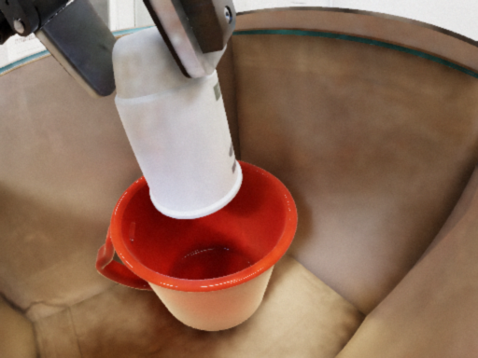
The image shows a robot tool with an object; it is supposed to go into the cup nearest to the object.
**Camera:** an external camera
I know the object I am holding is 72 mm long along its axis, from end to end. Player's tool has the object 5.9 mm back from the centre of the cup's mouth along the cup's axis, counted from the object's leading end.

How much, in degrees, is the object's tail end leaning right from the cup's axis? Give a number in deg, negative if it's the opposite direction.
-9.1
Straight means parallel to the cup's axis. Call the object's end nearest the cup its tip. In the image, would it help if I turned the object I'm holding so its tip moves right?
No
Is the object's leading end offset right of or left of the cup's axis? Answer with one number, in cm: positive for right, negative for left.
-0.14
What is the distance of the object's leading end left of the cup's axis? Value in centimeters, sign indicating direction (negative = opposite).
+0.14
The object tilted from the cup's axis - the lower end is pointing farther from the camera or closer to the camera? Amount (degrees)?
farther, 7.1°
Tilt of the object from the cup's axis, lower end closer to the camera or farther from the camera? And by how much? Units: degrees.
farther, 7.1°
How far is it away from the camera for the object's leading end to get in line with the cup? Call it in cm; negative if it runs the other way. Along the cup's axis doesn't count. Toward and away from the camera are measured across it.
-0.81
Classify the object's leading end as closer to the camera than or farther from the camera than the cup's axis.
farther
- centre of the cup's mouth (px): [201, 202]
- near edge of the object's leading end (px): [201, 219]
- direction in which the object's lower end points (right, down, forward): [0.11, 0.72, 0.68]
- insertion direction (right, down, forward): [-0.01, 0.82, 0.57]
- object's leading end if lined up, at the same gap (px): [200, 192]
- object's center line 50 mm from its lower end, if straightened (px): [186, 77]
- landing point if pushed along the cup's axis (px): [196, 192]
